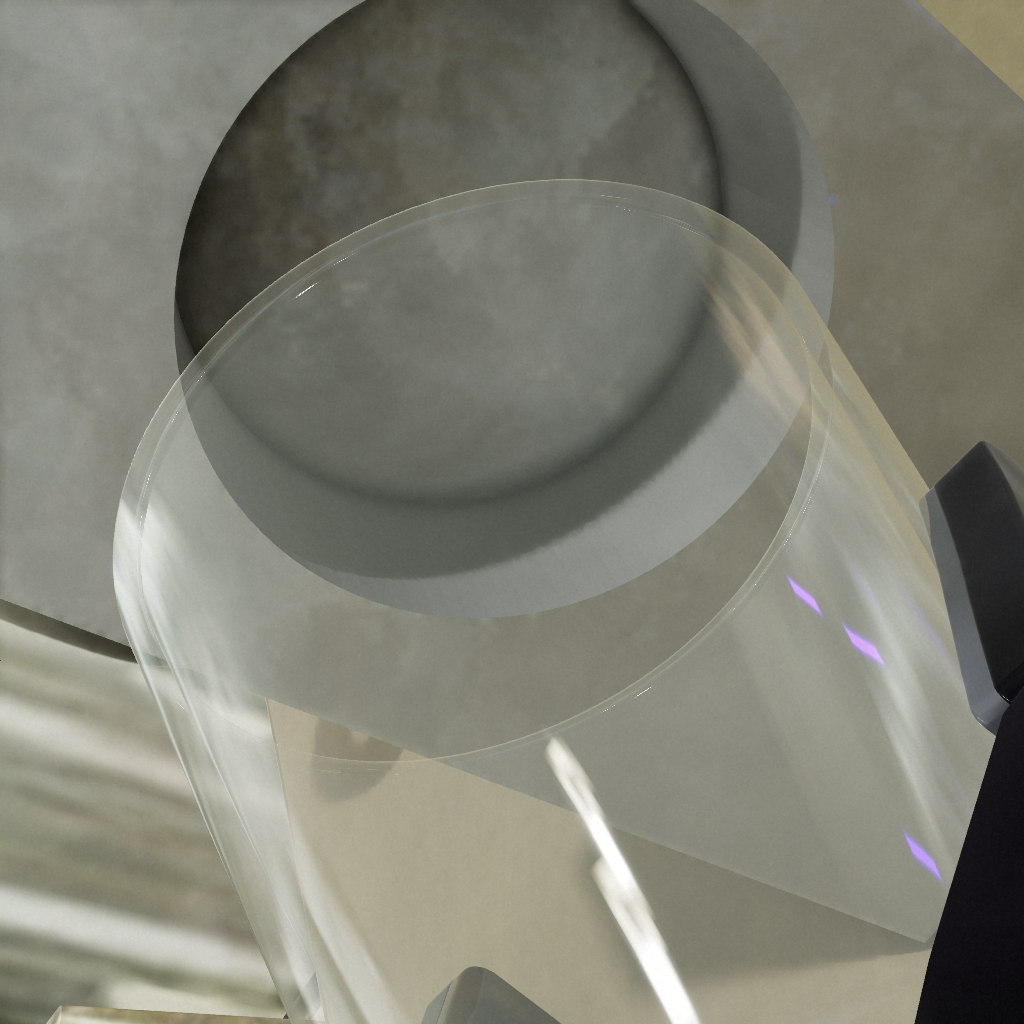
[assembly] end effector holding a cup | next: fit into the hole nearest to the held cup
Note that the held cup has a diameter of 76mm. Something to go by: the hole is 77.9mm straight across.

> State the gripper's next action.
Swing the cup's rear end 5 degrees left and 13 degrees up in the image, pivoting on its leading end. Shift the cup 9 mm right and 13 mm up in the image. Then slide it straight in.

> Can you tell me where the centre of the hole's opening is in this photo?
[525, 329]

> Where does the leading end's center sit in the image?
[499, 525]

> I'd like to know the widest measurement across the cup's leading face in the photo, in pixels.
756 px

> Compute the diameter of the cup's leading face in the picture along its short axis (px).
541 px

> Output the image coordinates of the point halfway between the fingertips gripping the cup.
[769, 786]

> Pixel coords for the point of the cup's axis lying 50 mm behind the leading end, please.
[724, 954]

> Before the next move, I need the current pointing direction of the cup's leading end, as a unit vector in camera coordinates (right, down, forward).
[-0.34, -0.62, 0.70]

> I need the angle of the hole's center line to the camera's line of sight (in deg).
25 degrees

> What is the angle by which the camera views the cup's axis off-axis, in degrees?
46 degrees

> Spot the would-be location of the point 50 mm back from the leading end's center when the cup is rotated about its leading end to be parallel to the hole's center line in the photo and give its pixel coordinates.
[687, 868]

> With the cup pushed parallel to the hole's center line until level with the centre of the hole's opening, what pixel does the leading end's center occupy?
[452, 440]
